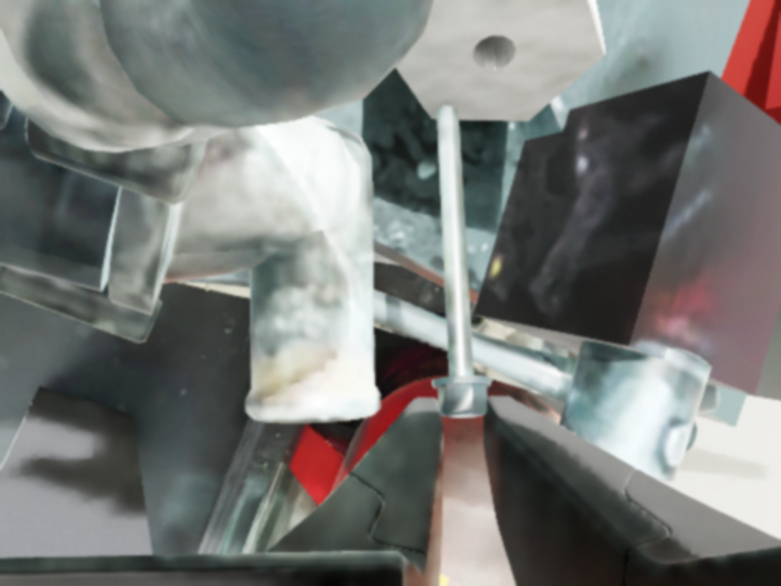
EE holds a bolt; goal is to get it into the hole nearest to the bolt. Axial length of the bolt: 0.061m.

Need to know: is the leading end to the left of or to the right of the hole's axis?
Left
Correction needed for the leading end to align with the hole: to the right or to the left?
Right
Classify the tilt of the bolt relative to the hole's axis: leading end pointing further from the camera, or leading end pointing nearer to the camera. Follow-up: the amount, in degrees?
Nearer, 10 deg
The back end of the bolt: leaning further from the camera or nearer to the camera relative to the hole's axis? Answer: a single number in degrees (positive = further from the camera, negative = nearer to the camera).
10
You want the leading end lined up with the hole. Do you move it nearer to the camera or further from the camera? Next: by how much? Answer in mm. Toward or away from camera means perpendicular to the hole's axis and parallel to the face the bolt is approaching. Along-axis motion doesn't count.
Nearer, 3.4 mm
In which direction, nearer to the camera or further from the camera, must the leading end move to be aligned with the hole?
Nearer
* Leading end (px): (447,110)
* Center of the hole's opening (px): (494,53)
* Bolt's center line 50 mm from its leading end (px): (460,355)
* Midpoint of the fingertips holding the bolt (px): (453,426)
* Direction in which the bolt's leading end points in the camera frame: [-0.02, -0.96, 0.28]
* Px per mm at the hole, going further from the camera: 3.9
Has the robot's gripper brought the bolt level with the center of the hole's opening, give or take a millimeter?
No
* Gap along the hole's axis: 10.7 mm
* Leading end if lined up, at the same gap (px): (497,92)
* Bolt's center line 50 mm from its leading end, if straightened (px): (454,341)
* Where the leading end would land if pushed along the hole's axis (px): (446,71)
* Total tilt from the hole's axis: 10 deg
